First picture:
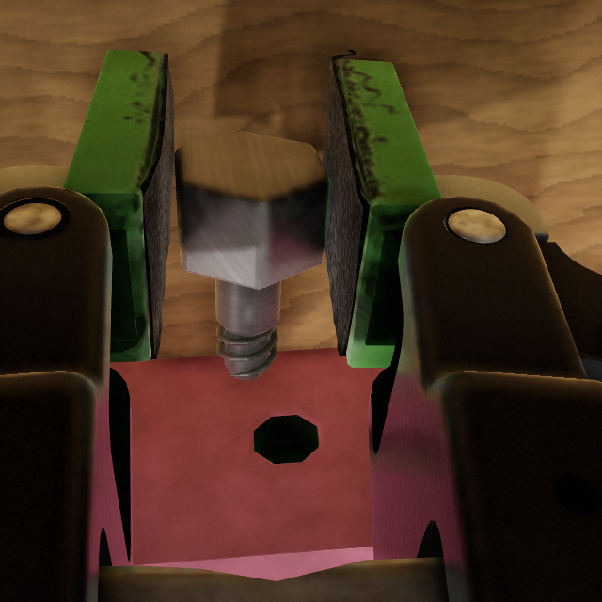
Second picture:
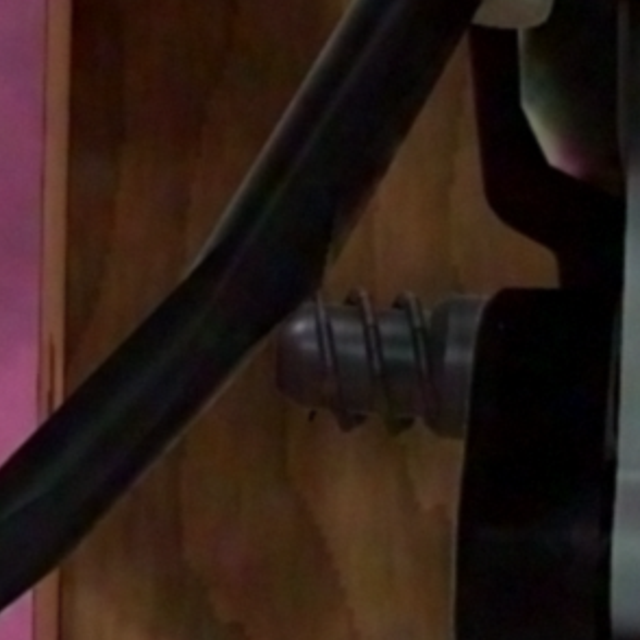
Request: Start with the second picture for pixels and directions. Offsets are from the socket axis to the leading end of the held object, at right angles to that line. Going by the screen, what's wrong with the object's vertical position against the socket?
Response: It's high

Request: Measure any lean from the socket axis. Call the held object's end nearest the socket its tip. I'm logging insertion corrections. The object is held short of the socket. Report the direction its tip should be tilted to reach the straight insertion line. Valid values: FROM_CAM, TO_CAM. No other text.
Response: TO_CAM

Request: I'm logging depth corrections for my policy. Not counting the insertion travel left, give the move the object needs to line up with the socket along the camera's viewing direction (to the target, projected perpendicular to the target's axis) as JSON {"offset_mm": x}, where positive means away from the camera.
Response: {"offset_mm": -3}

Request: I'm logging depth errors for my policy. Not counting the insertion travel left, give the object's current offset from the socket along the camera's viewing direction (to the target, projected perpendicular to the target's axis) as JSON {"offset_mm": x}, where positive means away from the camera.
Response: {"offset_mm": 3}

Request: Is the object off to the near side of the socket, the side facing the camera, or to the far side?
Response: far

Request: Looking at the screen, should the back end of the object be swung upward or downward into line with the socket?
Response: upward
